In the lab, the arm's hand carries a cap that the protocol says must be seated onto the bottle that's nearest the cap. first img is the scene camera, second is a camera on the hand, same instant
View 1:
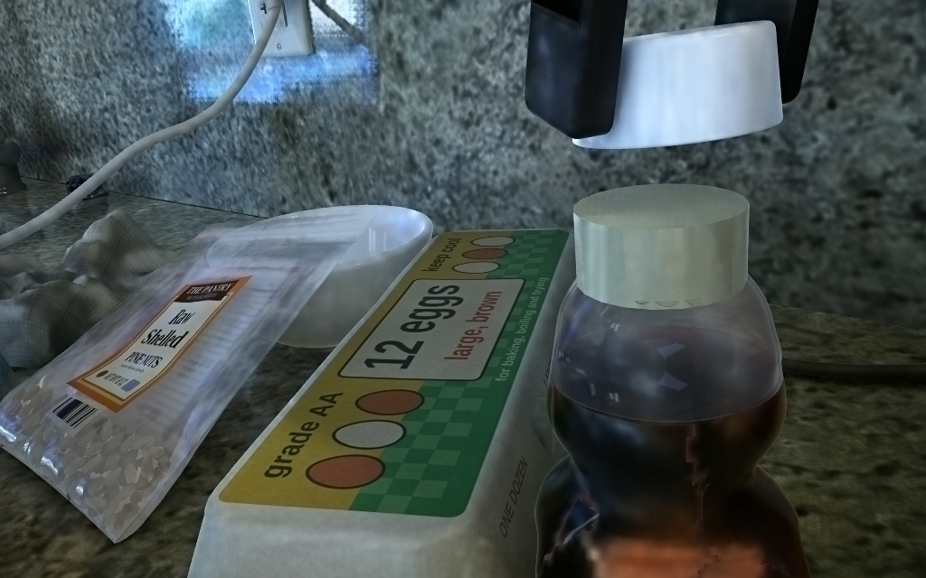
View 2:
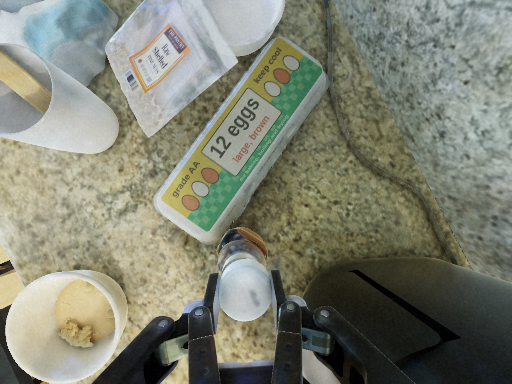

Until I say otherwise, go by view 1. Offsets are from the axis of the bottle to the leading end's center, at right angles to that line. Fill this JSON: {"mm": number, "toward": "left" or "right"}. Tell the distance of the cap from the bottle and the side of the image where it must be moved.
{"mm": 3, "toward": "left"}
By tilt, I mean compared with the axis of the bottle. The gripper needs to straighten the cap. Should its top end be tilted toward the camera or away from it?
toward
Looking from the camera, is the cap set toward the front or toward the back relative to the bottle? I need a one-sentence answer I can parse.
It is set toward the back.
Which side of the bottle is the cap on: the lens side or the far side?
the far side
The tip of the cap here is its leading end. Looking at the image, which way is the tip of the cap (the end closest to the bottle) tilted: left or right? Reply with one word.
right
